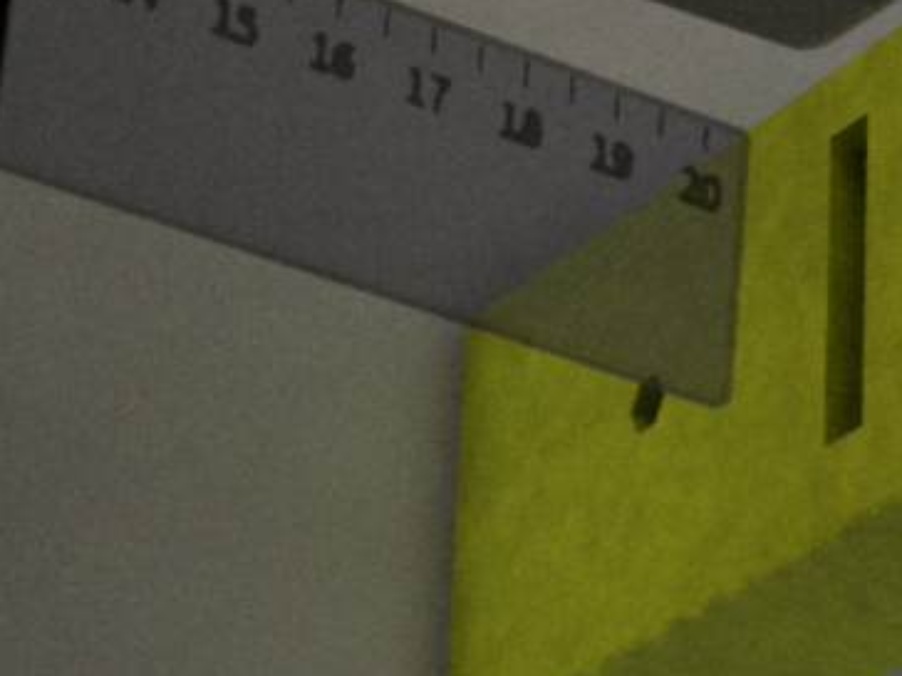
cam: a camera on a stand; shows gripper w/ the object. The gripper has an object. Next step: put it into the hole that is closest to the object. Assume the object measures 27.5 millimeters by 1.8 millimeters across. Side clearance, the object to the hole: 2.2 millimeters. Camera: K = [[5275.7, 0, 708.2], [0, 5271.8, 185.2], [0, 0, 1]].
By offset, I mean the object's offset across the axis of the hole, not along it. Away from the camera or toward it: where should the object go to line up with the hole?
Toward it

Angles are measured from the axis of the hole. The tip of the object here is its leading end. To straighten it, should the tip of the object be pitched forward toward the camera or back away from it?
The tip should be pitched forward toward the camera.

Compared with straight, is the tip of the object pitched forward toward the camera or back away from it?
The tip is pitched back away from the camera.

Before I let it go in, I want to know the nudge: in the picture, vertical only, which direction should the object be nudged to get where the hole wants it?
Up

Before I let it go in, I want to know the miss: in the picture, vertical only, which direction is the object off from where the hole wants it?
Down

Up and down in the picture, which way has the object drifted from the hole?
Down

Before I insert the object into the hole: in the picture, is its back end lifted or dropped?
Lifted

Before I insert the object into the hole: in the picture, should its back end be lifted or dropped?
Dropped

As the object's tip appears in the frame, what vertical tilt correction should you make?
Tip tilted up

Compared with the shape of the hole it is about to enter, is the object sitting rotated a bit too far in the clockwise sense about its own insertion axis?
Yes
